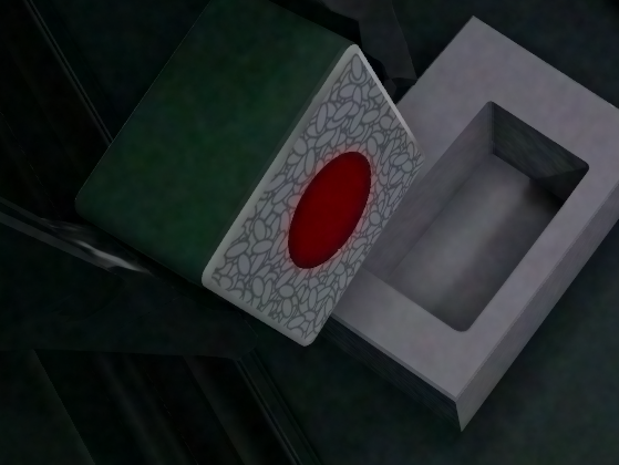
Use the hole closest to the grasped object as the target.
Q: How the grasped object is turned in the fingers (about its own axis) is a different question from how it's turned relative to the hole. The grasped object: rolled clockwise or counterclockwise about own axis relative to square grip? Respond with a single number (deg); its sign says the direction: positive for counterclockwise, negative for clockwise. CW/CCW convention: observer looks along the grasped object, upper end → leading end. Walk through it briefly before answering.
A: Across its leading end, its midline runs from (260, 321) to (380, 133)
Square in the fingers, that would run from (256, 319) to (384, 135)
So it's rolled about 3° counterclockwise
Final answer: 3
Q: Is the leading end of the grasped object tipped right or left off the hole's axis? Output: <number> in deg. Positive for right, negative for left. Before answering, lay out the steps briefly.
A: Leading end at (321, 225)
30 mm back along its center line: (235, 151)
If it were straight, that would be at (284, 139)
The difference has a component of 51.4 px left
At about 7.65 px/mm, that's 51.4 / 7.65 = 6.7 mm
Its upper end leans asin(6.7 / 30) = 13° that way, so its leading end points right
Final answer: 13
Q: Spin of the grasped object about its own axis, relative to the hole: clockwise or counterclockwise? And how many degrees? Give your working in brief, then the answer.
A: Across its leading end, its midline runs from (260, 321) to (380, 133)
Matched to the hole, that would run from (254, 317) to (386, 136)
So it's rolled about 4° counterclockwise
Final answer: counterclockwise, 4°
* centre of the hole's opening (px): (476, 212)
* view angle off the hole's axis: 24°
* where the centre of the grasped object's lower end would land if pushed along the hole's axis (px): (327, 238)
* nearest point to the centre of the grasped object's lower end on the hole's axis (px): (475, 199)
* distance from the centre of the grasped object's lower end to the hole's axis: 25.3 mm
